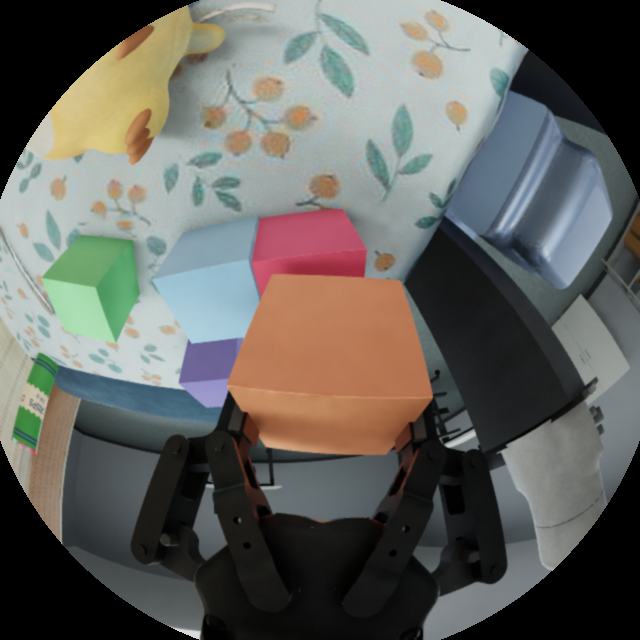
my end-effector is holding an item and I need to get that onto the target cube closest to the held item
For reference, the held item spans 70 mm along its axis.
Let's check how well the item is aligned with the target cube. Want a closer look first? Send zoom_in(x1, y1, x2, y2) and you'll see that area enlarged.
zoom_in(150, 160, 500, 510)
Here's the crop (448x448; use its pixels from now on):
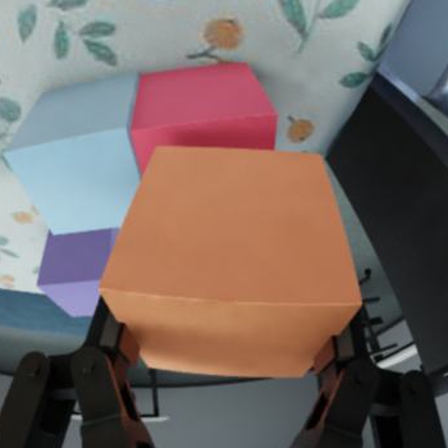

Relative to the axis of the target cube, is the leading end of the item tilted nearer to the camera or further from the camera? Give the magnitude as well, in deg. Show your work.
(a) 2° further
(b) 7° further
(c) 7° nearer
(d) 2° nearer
If it were straight, the item would be seen about 50° from end-on
It's seen about 43° from end-on
Its tail end leans 50 - 43 = 7° nearer to the camera, so its leading end points further from the camera
=> b

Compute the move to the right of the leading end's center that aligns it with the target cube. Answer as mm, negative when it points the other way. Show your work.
Leading end at [235, 209], target cube at [209, 176]
Gap along the axis ≈ 24.6 mm
Pushed straight on, it lands at [227, 175]
Its miss has a component of 18.0 px to the right
Scale that way ≈ 1.86 px/mm
Offset = 18.0 / 1.86 = 9.7 mm
=> -9.7

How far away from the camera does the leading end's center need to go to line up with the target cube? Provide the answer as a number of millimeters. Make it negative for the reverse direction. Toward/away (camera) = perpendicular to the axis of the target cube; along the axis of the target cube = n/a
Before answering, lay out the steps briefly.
Leading end at [235, 209], target cube at [209, 176]
Gap along the axis ≈ 24.6 mm
Pushed straight on, it lands at [227, 175]
Its miss has a component of 2.7 px further from the camera
Scale that way ≈ 1.36 px/mm
Offset = 2.7 / 1.36 = 2.0 mm
=> -2.0

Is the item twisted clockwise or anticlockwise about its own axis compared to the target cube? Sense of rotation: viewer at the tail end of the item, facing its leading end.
clockwise

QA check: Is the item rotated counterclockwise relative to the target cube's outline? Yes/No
No

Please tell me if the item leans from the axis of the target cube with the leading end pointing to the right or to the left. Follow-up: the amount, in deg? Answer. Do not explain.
right, 12°

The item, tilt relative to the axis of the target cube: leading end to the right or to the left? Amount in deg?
right, 12°

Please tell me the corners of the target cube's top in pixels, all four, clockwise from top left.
[128, 131], [278, 113], [268, 211], [156, 226]

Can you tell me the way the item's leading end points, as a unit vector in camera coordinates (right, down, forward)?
[0.08, -0.68, 0.73]

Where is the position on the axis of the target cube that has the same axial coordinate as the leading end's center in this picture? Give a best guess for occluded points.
[215, 211]
